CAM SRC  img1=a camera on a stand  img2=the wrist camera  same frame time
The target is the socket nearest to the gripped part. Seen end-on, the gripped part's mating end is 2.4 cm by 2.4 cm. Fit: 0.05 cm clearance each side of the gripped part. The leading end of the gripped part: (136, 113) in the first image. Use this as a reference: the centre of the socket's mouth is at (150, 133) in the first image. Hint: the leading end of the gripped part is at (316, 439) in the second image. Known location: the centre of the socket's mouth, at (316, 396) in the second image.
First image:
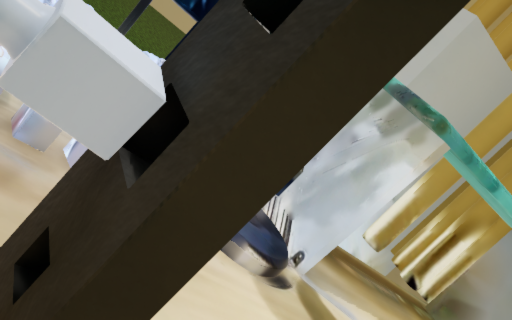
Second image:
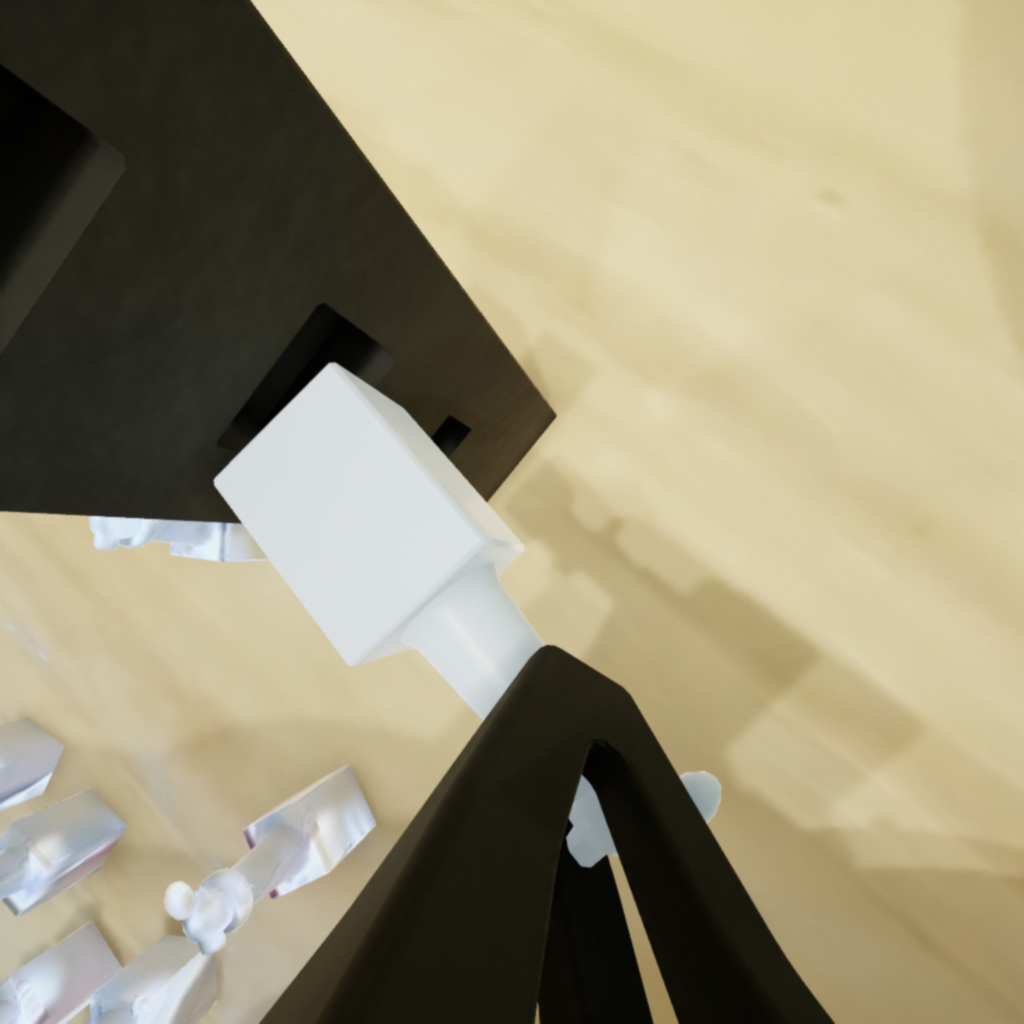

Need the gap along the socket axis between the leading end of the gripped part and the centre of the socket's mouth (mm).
5.0 mm

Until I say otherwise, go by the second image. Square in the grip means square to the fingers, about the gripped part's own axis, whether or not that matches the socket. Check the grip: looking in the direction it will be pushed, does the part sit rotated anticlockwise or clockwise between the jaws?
It sits rotated clockwise between the jaws.

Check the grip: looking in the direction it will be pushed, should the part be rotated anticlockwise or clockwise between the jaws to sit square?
It should be rotated anticlockwise between the jaws.

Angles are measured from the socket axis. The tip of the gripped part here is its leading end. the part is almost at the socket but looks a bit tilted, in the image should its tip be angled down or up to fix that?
its tip should be angled down.

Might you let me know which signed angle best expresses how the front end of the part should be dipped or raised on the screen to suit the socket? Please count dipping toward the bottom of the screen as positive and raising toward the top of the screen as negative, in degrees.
+7.7°

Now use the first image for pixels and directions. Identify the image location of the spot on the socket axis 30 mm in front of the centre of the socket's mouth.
(56, 71)

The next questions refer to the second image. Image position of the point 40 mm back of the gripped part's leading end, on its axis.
(480, 640)

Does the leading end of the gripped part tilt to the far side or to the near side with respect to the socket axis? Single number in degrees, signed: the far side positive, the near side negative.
0.3

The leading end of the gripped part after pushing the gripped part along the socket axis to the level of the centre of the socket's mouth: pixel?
(294, 419)

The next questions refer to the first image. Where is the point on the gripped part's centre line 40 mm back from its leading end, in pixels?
(9, 14)

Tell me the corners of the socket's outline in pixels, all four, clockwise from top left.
(171, 81), (190, 122), (127, 190), (116, 142)

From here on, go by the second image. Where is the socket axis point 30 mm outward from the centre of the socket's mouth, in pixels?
(454, 518)

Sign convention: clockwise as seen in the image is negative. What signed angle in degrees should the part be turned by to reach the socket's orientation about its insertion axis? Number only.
2.1

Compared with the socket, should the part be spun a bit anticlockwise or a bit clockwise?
anticlockwise

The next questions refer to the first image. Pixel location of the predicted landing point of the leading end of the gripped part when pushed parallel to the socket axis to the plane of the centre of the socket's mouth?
(149, 122)

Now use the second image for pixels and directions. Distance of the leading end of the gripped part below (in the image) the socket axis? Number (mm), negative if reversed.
5.0

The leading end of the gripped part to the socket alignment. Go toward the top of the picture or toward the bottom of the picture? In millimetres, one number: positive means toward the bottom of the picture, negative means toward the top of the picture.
-5.0

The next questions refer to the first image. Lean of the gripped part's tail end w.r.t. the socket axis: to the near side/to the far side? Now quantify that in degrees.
Far side, 6.5°

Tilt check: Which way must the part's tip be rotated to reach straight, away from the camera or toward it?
The tip must be rotated 6.5° away from the camera.

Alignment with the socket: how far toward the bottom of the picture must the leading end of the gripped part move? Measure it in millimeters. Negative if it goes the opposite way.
2.4

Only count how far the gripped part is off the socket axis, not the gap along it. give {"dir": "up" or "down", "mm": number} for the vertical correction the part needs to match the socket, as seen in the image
{"dir": "down", "mm": 2.4}
